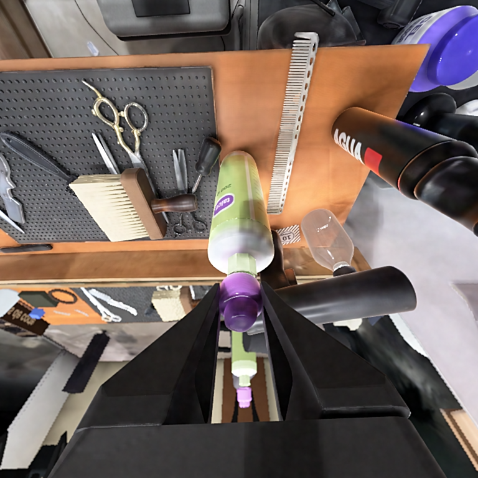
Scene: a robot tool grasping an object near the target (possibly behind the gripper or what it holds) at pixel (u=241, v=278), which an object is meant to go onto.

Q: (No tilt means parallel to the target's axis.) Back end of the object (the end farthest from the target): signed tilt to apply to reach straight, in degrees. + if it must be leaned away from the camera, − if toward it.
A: 17°

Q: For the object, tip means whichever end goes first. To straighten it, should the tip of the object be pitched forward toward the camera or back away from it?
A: The tip should be pitched forward toward the camera.

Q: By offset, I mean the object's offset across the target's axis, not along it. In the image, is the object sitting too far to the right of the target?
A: No
